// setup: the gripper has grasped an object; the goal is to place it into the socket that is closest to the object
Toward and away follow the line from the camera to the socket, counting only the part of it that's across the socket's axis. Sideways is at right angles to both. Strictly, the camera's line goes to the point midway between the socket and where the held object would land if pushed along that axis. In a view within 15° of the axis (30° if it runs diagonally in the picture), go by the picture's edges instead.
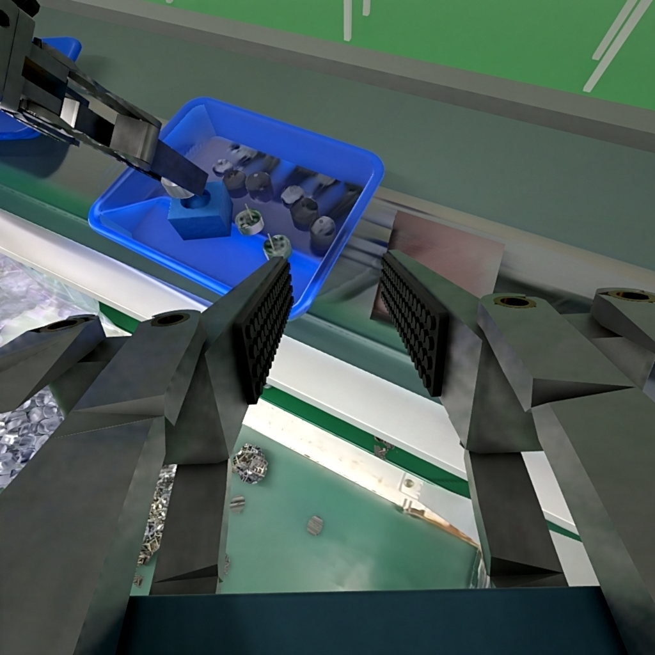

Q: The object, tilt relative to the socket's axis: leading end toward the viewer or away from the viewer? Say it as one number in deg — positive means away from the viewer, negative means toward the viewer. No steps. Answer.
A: -1

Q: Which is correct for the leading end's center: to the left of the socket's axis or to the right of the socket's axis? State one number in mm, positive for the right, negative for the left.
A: -5

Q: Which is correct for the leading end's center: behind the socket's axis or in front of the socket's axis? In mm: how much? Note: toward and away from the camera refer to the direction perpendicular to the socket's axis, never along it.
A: 1 mm in front

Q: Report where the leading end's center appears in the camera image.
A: (184,189)

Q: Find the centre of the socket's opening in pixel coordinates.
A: (195,198)

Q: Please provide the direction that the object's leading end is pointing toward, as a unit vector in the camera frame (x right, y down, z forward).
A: [0.07, 0.38, 0.92]

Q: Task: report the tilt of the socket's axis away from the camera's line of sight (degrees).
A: 50

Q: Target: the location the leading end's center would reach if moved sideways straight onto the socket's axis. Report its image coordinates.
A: (188,186)

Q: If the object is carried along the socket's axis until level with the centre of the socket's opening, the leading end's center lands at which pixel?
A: (191,201)
